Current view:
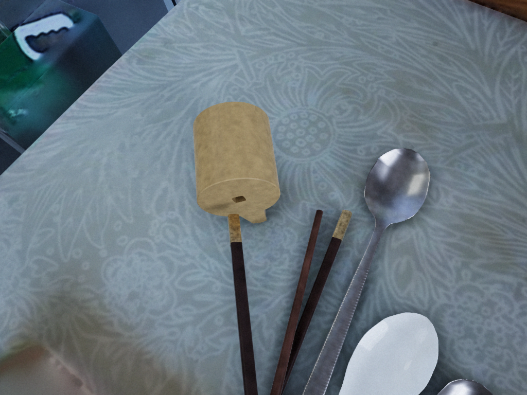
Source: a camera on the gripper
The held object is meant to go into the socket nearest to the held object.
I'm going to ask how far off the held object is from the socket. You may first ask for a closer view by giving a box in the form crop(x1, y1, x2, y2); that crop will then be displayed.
crop(190, 190, 290, 290)
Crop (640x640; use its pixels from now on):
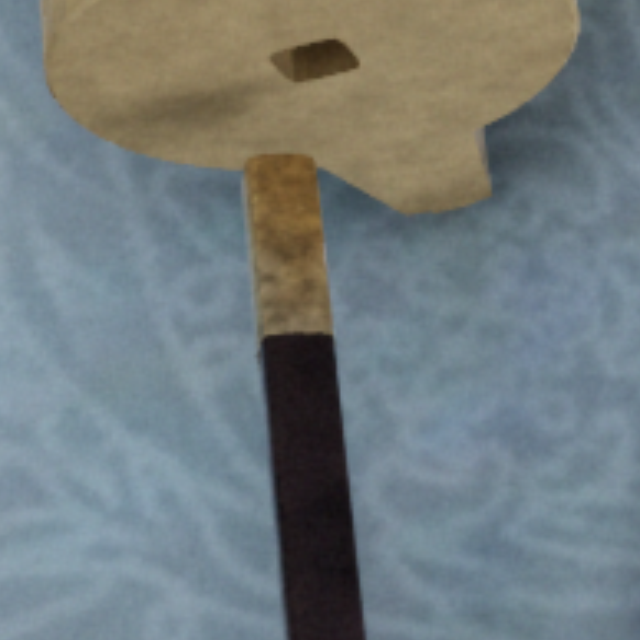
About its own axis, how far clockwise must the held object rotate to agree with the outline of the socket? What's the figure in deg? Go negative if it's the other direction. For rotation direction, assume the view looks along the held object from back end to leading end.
-26
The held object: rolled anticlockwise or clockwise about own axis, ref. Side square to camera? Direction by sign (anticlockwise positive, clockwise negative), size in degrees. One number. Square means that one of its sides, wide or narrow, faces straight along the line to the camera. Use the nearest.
-7
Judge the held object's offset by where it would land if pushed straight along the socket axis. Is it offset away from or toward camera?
Away
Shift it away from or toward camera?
Toward
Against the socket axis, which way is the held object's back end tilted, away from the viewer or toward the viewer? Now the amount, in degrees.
toward, 15°
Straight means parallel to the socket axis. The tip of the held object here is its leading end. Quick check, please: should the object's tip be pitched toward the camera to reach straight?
Yes
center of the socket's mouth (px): [314, 61]
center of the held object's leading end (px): [277, 169]
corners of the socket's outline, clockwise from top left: [263, 54], [338, 36], [364, 67], [292, 85]
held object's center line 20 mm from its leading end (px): [294, 337]
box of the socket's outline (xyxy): [263, 36, 364, 85]
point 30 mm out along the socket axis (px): [344, 346]
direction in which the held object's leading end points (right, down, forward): [-0.13, -0.75, 0.65]
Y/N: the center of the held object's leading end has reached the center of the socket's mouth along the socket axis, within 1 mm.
no
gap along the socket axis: 9.9 mm
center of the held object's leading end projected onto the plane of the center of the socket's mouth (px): [269, 79]
